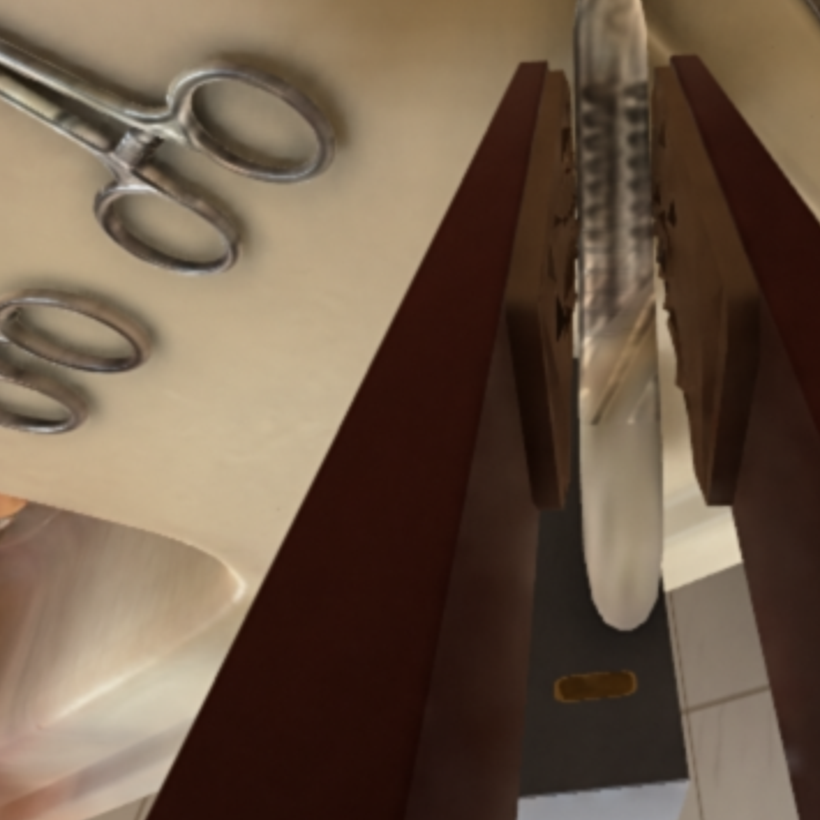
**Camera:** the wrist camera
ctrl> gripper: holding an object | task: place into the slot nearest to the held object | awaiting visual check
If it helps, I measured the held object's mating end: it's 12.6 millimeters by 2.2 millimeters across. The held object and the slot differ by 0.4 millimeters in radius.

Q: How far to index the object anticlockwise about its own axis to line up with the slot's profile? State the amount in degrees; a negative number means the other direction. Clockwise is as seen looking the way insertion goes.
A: +1
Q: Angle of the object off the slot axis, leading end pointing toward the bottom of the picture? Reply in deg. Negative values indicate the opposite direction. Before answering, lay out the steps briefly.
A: Leading end at (625, 626)
50 mm back along its center line: (619, 359)
If it were straight, that would be at (619, 483)
The difference has a component of 136.1 px toward the top of the picture
At about 7.65 px/mm, that's 136.1 / 7.65 = 17.8 mm
Its rear end leans asin(17.8 / 50) = 21° that way, so its leading end points toward the bottom of the picture
=> +21
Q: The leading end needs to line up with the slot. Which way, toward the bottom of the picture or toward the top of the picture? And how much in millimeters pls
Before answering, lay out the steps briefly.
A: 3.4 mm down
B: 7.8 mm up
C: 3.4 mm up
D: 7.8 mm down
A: Leading end at (625, 626), slot at (595, 686)
Gap along the axis ≈ 19.0 mm
Pushed straight in, it lands at (627, 659)
Its miss has a component of 25.9 px toward the top of the picture
Scale that way ≈ 7.6 px/mm
Offset = 25.9 / 7.6 = 3.4 mm
=> A
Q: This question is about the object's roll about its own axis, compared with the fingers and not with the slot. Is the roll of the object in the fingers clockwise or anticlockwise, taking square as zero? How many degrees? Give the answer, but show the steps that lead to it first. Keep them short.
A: Across its leading end, its midline runs from (609, 627) to (642, 625)
Square in the fingers, that would run from (609, 626) to (642, 625)
So it's rolled about 1° anticlockwise
=> anticlockwise, 1 deg
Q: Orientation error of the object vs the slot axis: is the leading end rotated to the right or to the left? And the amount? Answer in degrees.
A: left, 1 deg
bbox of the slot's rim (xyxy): [558, 672, 633, 700]
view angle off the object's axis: 35 deg
